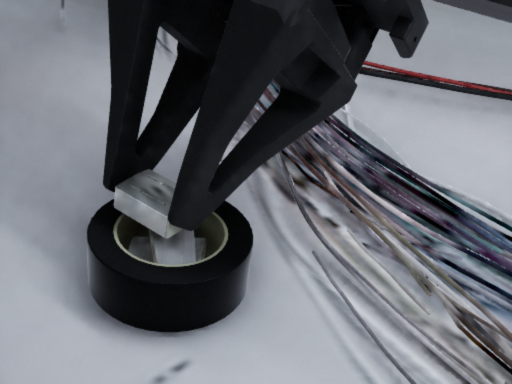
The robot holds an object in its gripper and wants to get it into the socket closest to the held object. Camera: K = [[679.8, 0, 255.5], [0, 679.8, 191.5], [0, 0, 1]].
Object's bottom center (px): [155, 212]
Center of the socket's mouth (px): [171, 230]
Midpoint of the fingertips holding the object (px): [147, 209]
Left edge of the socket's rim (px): [116, 228]
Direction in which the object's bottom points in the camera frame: [-0.18, 0.87, 0.46]
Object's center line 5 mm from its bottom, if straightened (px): [155, 200]
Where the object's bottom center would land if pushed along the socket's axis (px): [154, 221]
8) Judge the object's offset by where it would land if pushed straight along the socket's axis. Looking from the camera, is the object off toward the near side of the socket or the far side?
Far side
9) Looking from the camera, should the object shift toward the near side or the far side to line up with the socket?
Near side
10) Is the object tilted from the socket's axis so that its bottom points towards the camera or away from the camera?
Towards
